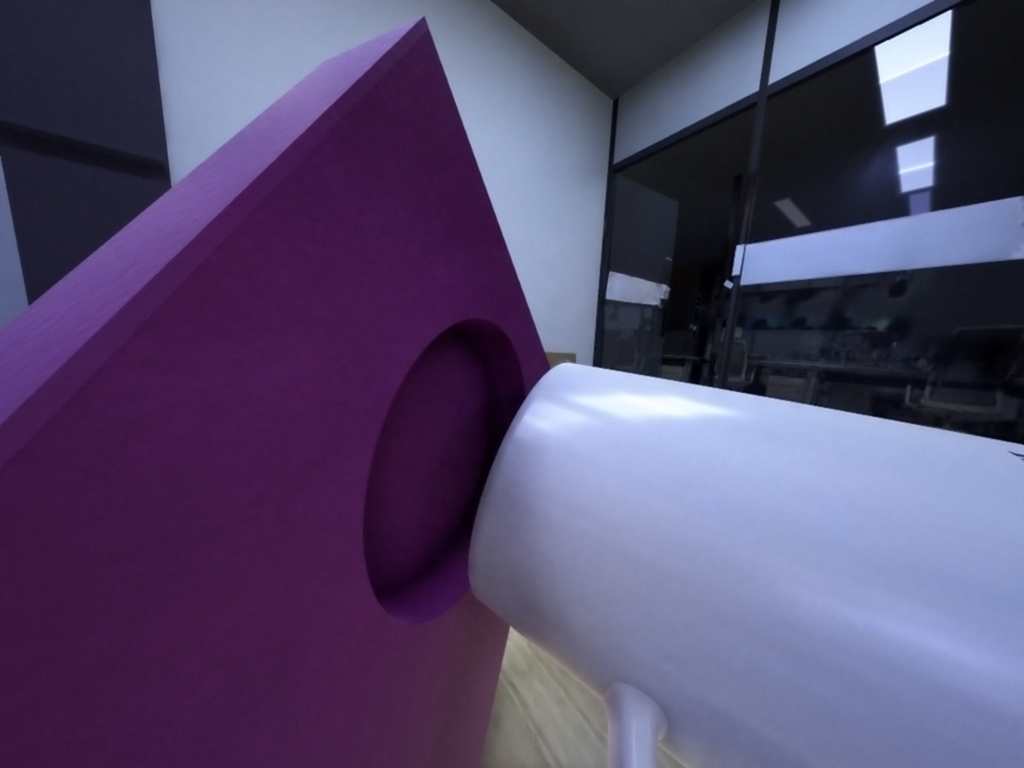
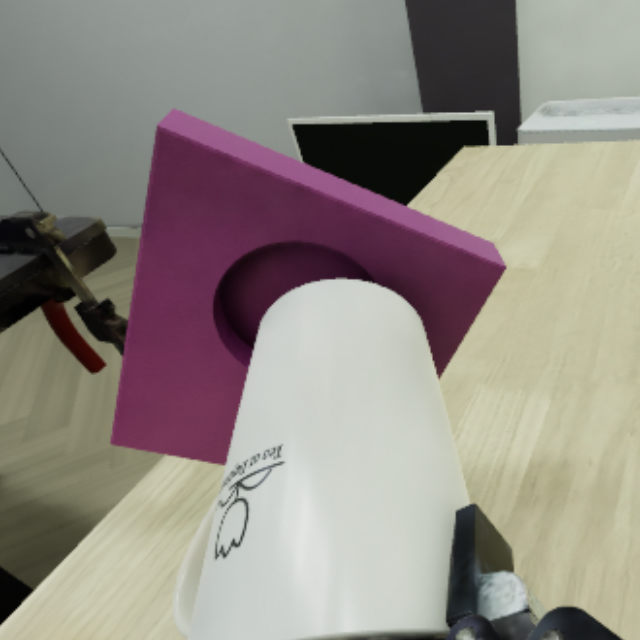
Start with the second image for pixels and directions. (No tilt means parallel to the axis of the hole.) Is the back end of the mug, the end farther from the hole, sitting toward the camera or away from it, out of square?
Away from it
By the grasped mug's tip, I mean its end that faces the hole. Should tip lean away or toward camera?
away
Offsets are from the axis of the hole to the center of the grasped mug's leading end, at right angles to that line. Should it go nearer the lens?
Yes
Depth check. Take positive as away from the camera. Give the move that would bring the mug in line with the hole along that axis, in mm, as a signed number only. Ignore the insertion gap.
-2
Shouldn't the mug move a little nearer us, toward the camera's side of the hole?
Yes
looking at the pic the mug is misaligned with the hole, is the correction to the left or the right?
to the left
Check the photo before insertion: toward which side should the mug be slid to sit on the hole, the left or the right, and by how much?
The left, 18 mm
